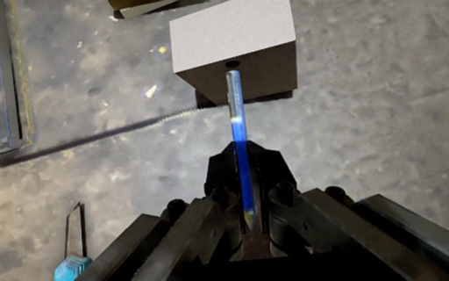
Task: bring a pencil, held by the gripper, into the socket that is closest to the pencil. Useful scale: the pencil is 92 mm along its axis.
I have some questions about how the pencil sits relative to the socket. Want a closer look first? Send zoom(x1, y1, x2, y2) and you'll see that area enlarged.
zoom(180, 30, 280, 130)
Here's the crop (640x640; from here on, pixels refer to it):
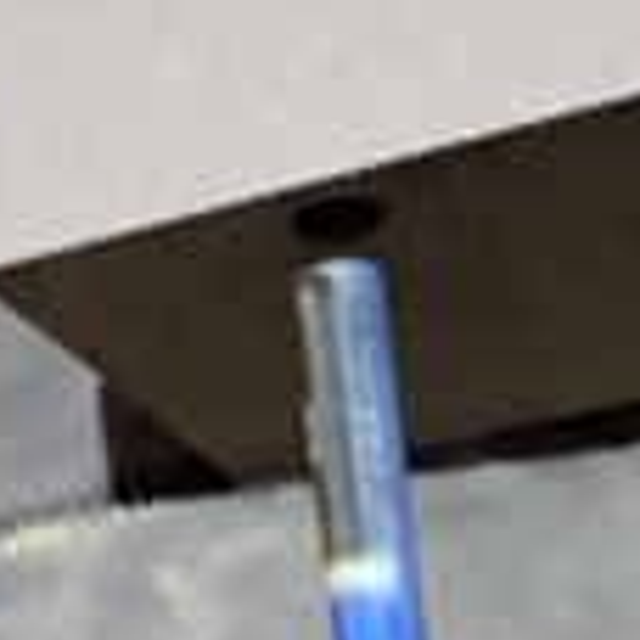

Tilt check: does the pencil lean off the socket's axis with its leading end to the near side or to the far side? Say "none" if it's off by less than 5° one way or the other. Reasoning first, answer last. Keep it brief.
If it were straight, the pencil would be seen about 65° from end-on
It's seen about 74° from end-on
Its tail end leans 74 - 65 = 9° to the far side, so its leading end points to the near side
So: Near side

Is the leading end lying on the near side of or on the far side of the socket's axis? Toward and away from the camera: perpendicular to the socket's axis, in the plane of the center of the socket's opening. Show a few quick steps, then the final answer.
Leading end at (335, 275), socket at (338, 220)
Gap along the axis ≈ 7.0 mm
Pushed straight in, it lands at (326, 203)
Its miss has a component of 18.2 px to the near side
Scale that way ≈ 5.18 px/mm
Offset = 18.2 / 5.18 = 3.5 mm
So: Near side
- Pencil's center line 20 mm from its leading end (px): (362, 494)
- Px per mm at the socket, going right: 10.7
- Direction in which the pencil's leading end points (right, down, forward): [-0.12, -0.99, 0.00]
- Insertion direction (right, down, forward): [-0.11, -0.98, 0.15]
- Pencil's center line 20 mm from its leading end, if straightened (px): (361, 486)
